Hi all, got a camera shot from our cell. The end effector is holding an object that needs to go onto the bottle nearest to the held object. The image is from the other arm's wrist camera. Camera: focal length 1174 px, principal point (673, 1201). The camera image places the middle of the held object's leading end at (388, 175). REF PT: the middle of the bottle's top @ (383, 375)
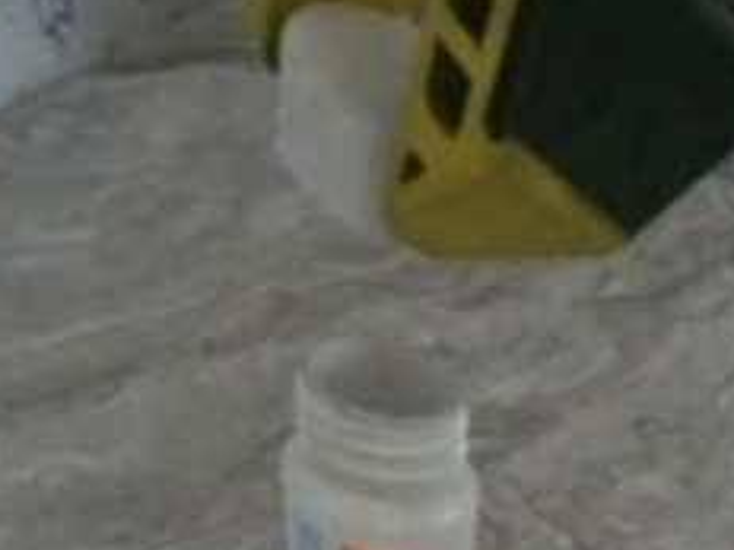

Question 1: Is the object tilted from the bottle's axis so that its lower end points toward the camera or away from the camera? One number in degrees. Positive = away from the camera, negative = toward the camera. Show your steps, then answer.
If it were straight, the object would be seen about 70° from end-on
It's seen about 63° from end-on
Its top leans 70 - 63 = 7° toward the camera, so its lower end points away from the camera
So: +7
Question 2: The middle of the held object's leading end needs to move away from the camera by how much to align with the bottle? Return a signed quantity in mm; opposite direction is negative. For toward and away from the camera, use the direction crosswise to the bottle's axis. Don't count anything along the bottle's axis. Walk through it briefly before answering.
Lower end at (388, 175), bottle at (383, 375)
Gap along the axis ≈ 35.0 mm
Pushed straight on, it lands at (386, 374)
Its miss has a component of 1.7 px away from the camera
Scale that way ≈ 2.48 px/mm
Offset = 1.7 / 2.48 = 0.7 mm
So: -0.7
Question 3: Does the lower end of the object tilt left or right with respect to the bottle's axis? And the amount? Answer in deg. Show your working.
Lower end at (388, 175)
10 mm back along its center line: (397, 114)
If it were straight, that would be at (388, 107)
The difference has a component of 9.1 px right
At about 5.76 px/mm, that's 9.1 / 5.76 = 1.6 mm
Its top leans asin(1.6 / 10) = 9° that way, so its lower end points left
So: 9° left
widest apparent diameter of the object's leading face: 243 px
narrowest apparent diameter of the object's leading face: 117 px
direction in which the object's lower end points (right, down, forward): [-0.38, 0.38, 0.84]
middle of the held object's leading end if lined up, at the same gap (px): (384, 176)
